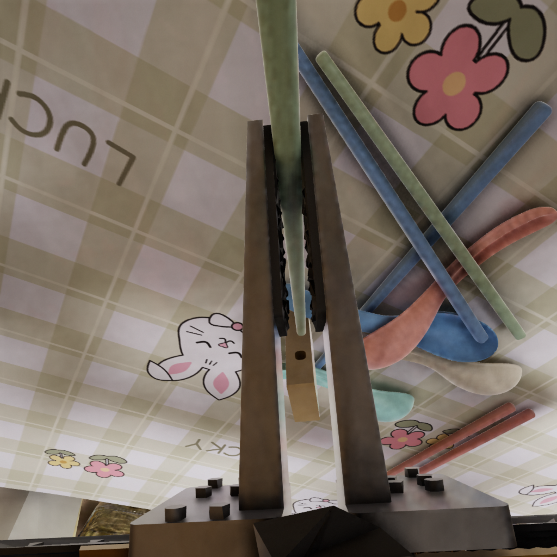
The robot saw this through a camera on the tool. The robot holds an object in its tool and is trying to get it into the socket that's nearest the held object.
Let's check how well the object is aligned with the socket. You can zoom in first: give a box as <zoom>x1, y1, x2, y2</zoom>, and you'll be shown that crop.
<zoom>250, 280, 350, 380</zoom>
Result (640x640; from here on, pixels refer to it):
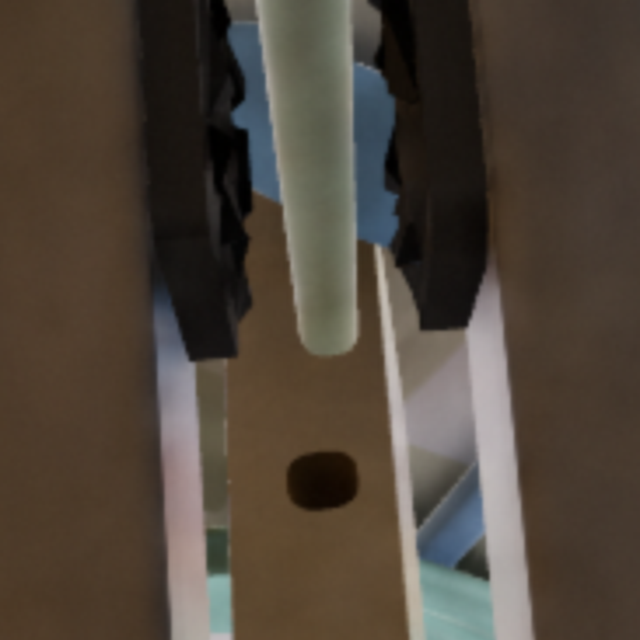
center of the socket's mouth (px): x=322, y=480
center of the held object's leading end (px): x=328, y=332
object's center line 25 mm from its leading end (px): x=320, y=219
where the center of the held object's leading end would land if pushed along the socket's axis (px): x=350, y=460
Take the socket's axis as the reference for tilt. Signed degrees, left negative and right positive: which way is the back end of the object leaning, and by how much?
+2°
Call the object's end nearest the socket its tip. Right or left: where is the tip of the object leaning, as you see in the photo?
left
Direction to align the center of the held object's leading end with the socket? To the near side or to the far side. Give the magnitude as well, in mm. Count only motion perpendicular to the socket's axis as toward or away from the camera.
1.7 mm to the near side
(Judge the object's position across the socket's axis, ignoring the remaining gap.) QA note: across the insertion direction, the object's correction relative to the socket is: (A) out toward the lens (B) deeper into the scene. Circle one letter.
A
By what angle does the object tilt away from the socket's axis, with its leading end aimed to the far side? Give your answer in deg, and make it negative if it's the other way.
21
